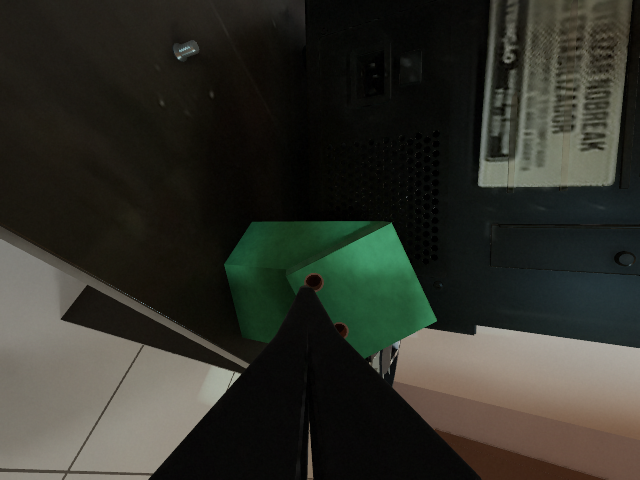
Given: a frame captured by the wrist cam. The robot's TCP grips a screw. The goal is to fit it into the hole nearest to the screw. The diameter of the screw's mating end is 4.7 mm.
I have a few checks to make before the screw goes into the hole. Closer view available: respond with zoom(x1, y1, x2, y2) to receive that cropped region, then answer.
zoom(240, 240, 340, 340)
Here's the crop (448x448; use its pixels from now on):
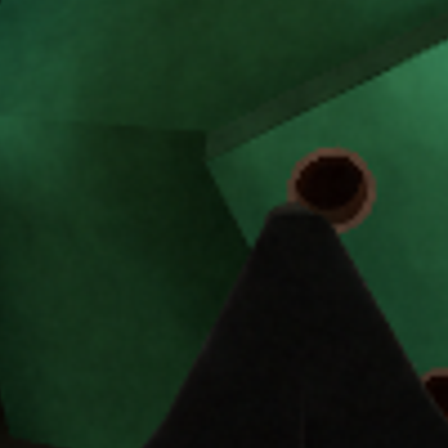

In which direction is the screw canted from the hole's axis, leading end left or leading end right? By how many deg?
Can't tell exactly from this view: somewhere between 31 degrees left and 50 degrees right. A closer look or another angle would help.

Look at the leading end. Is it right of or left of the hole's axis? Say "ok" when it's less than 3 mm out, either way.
Left

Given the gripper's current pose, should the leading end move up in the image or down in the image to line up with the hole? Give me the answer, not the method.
Up

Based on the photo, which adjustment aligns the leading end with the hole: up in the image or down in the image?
Up

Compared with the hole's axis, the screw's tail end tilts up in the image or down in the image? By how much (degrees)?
Hard to tell from this view: somewhere between 16 degrees up and 65 degrees down. I'd look again from closer, or from another side.
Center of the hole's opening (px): (331, 190)
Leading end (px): (290, 221)
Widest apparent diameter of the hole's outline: 72 px
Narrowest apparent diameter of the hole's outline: 69 px
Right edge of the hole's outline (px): (367, 190)
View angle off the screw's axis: 33 degrees
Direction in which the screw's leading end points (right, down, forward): [-0.05, -0.40, 0.91]

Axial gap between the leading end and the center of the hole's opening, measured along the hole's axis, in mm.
Can't tell exactly when looking along the axis: probably 0 to 10 mm. A side view would settle it.
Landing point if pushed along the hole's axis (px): (289, 214)
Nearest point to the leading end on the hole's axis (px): (333, 197)
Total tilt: 18 degrees
